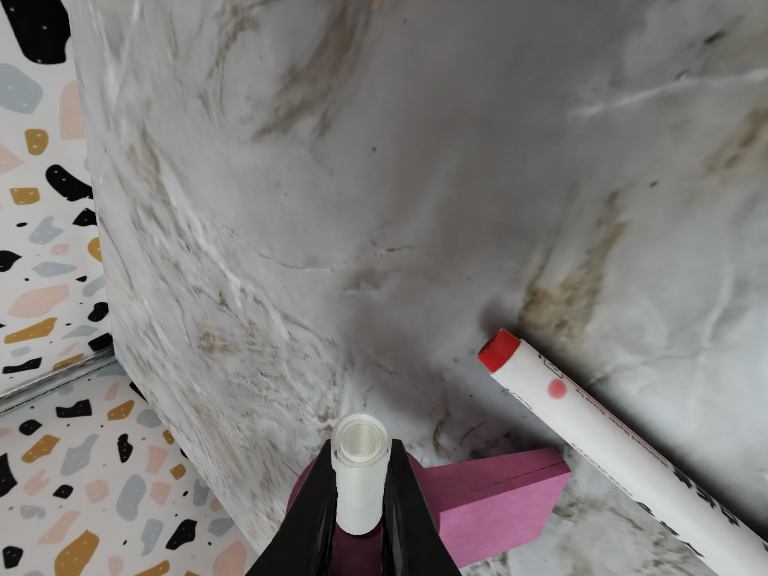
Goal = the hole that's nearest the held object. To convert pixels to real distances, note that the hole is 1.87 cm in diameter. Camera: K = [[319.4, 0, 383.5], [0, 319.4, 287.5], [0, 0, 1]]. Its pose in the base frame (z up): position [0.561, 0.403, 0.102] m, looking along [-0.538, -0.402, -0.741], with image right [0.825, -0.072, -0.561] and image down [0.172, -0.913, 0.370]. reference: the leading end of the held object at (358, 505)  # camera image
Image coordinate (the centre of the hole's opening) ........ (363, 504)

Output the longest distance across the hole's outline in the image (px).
65 px

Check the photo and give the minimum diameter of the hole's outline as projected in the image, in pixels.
60 px

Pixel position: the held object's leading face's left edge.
(333, 506)

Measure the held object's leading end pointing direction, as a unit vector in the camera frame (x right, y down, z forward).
[-0.06, 0.83, 0.55]

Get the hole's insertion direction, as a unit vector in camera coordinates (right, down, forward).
[-0.03, 0.88, 0.47]

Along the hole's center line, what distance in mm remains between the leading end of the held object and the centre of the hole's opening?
2.3 mm

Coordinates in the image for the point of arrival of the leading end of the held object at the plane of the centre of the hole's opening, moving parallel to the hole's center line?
(358, 509)

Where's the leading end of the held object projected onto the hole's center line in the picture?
(363, 499)

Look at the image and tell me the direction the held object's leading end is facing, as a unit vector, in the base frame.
[-0.21, -0.98, -0.07]

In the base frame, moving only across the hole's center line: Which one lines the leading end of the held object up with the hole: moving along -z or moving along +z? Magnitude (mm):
-z, 2.2 mm

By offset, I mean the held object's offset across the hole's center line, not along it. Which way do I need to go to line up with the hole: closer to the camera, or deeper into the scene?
Deeper into the scene.

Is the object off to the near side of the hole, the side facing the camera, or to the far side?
near

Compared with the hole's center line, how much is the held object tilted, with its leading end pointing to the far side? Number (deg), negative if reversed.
+6

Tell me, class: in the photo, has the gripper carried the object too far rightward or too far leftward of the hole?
It has carried it too far leftward.

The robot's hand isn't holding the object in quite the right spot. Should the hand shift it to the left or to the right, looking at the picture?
It should shift it to the right.

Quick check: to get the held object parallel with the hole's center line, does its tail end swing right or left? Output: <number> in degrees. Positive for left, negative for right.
+1

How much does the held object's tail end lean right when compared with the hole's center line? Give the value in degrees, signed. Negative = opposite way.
+1

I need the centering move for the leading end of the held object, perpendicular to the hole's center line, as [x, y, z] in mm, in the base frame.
[0.4, 0.0, -2.2]

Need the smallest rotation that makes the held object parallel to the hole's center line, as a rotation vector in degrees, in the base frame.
[-4, 0, 5]
